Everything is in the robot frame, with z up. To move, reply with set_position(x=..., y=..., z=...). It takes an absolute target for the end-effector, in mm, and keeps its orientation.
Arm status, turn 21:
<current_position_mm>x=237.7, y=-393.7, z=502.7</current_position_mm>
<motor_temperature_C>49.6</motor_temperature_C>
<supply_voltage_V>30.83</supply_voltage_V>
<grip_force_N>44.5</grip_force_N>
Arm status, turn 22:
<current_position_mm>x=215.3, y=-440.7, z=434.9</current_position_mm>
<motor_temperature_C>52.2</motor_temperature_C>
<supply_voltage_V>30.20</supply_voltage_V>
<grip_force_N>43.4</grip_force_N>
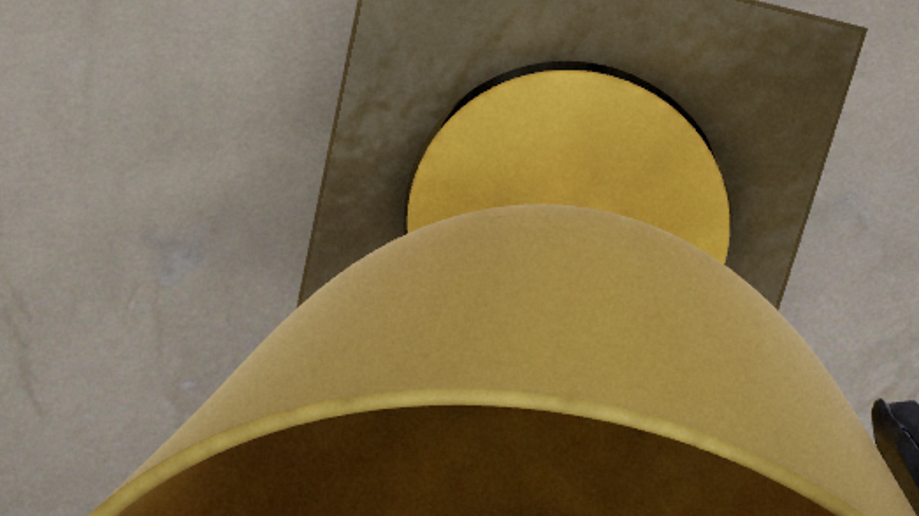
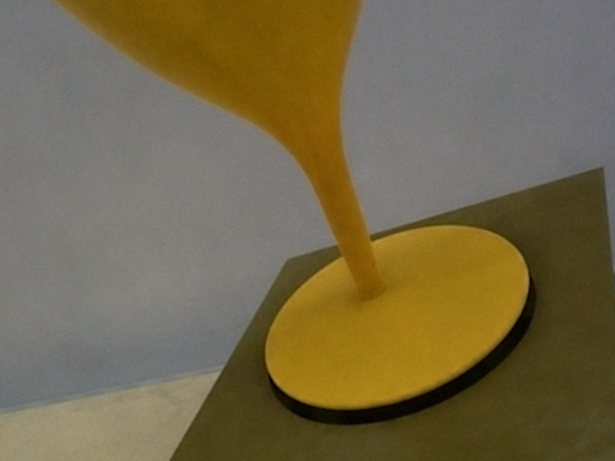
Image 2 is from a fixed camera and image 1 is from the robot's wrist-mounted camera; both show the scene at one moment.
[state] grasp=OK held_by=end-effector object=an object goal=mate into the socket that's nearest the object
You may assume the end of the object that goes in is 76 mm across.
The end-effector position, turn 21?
x=237.7, y=-393.7, z=502.7
